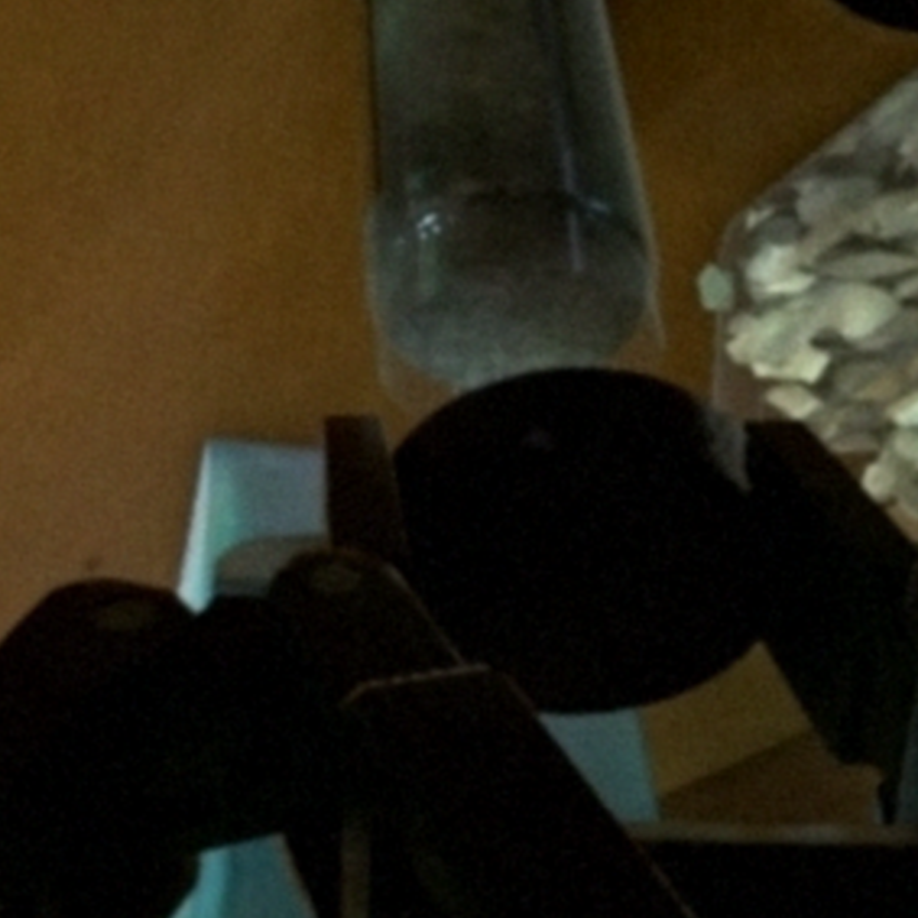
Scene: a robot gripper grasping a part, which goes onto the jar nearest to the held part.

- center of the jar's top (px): x=514, y=316
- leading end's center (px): x=565, y=509
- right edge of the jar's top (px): x=646, y=299
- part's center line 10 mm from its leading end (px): x=575, y=574
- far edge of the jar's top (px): x=525, y=391
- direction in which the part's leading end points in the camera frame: [0.07, -0.61, 0.79]
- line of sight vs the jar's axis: 51 deg
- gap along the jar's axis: 4.10 cm
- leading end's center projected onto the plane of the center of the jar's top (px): x=529, y=250
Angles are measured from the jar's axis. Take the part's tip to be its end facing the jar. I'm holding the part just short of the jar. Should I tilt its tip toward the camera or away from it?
Toward the camera.
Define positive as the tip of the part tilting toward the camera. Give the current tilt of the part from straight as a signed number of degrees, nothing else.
-13
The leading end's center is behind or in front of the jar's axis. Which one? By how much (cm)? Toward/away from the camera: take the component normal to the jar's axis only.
in front, 1.36 cm
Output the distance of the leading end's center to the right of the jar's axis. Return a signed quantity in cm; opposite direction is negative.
0.33
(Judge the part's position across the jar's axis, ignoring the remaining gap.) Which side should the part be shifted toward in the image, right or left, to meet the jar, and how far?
Left, 3.3 mm
